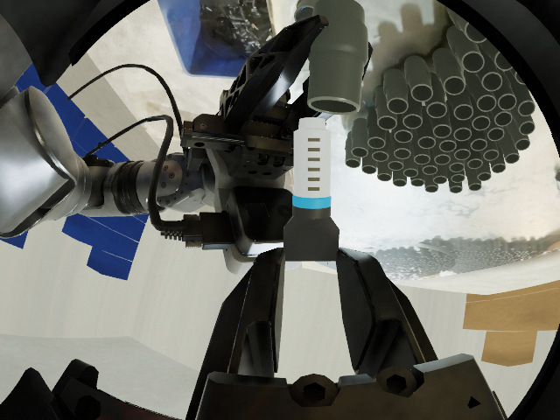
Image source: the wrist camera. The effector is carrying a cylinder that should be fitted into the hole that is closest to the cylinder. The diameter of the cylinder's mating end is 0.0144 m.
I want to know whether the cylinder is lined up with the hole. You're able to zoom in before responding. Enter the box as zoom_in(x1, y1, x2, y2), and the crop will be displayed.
zoom_in(230, 70, 410, 250)
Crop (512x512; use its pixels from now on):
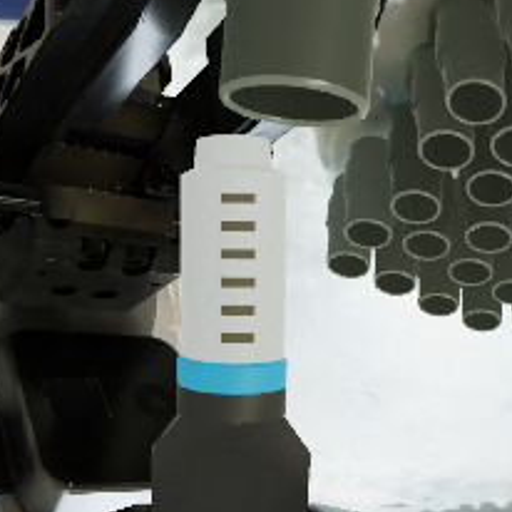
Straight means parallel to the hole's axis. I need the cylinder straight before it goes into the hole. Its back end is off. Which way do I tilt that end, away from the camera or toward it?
Toward the camera.
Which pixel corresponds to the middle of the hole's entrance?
[293, 107]
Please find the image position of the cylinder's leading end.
[233, 140]
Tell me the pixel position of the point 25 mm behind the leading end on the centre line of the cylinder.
[233, 319]
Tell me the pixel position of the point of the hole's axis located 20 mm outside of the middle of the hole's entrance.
[280, 247]
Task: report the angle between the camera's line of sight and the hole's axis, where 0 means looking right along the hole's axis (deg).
73
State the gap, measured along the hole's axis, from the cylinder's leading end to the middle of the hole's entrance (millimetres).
6
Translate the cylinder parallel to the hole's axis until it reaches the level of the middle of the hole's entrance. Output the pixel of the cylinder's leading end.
[236, 101]
